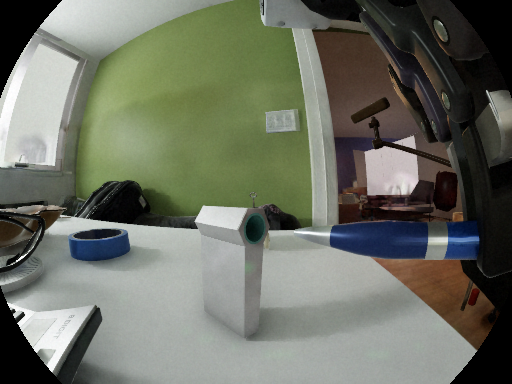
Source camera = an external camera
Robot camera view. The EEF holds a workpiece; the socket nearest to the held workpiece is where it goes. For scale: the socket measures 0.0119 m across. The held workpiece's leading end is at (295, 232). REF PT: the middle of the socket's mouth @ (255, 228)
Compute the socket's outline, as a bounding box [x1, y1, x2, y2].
[245, 215, 264, 241]
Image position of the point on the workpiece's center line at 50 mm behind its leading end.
(440, 240)
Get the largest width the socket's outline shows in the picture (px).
27 px
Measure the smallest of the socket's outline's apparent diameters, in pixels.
18 px
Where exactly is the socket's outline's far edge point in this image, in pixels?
(264, 229)
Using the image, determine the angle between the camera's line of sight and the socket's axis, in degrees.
48°
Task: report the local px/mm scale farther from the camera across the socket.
1.5
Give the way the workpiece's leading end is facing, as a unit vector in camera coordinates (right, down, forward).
[-0.73, 0.03, 0.68]
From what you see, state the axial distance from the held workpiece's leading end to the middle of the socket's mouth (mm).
21 mm
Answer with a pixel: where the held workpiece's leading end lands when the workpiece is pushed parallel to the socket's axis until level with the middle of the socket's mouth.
(254, 227)
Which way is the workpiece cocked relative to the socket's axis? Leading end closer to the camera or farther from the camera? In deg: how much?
0°
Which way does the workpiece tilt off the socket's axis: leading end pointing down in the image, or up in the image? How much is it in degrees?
0°
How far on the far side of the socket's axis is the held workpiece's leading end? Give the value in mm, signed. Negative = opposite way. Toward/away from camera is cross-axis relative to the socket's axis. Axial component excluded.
-1
